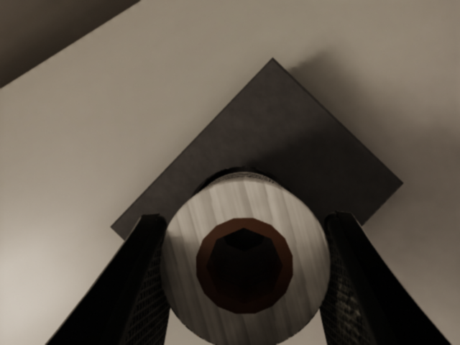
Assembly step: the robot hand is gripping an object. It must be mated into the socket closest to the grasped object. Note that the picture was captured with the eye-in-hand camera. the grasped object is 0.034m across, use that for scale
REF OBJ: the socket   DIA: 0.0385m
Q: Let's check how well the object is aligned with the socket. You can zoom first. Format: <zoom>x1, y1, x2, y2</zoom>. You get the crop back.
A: <zoom>130, 105, 370, 345</zoom>
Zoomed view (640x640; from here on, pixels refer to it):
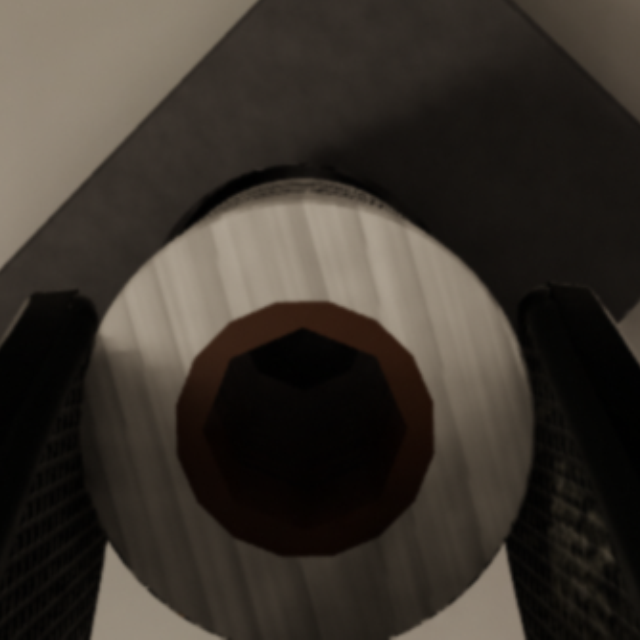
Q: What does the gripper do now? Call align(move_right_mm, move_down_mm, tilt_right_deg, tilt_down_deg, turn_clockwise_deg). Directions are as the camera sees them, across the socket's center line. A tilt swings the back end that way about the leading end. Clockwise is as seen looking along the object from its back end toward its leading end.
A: align(-0.2, 0.5, 1, -2, 0)
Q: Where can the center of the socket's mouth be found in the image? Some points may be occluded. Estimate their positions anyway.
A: (300, 321)
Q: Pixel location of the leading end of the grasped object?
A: (303, 325)
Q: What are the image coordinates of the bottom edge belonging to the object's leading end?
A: (303, 471)
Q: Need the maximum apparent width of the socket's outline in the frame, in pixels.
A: 317 px
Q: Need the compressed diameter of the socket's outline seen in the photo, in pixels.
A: 313 px
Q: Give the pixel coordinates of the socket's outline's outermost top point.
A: (300, 163)
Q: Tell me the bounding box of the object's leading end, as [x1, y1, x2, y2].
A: [157, 178, 450, 470]
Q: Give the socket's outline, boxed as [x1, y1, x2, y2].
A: [142, 164, 458, 479]
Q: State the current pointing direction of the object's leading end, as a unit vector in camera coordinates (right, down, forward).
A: [0.03, -0.03, 1.00]
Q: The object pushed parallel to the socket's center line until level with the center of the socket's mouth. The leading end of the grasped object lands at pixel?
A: (301, 317)
